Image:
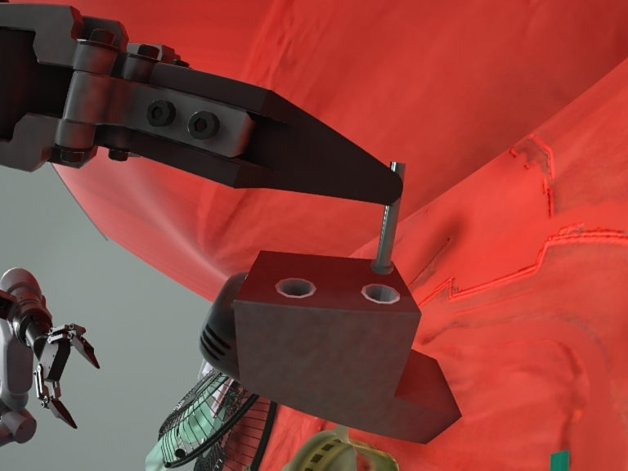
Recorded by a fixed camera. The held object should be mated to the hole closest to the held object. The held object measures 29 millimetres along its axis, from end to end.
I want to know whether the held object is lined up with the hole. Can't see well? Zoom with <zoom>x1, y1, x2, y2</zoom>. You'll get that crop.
<zoom>280, 200, 460, 380</zoom>
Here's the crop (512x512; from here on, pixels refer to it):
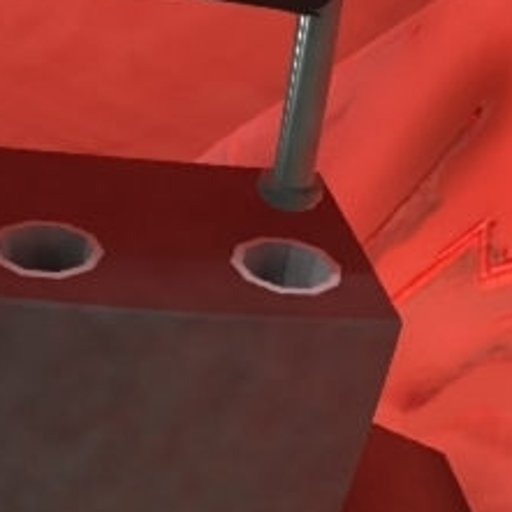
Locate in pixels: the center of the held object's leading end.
(288, 203)
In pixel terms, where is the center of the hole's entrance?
(286, 264)
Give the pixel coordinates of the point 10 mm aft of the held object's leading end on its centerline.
(305, 102)
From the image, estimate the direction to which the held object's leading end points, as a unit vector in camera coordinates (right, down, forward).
[-0.08, 0.94, 0.33]
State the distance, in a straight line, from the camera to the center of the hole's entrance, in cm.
8.5 cm
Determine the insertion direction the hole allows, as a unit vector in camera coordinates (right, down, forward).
[-0.08, 0.95, 0.31]
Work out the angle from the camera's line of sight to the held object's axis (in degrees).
66
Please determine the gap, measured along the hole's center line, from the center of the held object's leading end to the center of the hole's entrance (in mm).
8.5
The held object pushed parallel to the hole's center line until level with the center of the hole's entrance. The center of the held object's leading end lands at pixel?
(272, 281)
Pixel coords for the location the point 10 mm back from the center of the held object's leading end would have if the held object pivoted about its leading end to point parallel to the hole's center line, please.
(305, 101)
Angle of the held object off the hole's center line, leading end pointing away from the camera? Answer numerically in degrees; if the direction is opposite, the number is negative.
1
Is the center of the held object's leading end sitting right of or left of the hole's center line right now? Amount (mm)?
1.0 mm left
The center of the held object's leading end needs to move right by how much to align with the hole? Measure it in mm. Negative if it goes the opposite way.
1.0
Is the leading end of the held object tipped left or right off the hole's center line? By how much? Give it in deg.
0°
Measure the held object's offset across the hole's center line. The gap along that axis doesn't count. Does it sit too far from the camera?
No.
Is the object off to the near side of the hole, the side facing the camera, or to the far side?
near
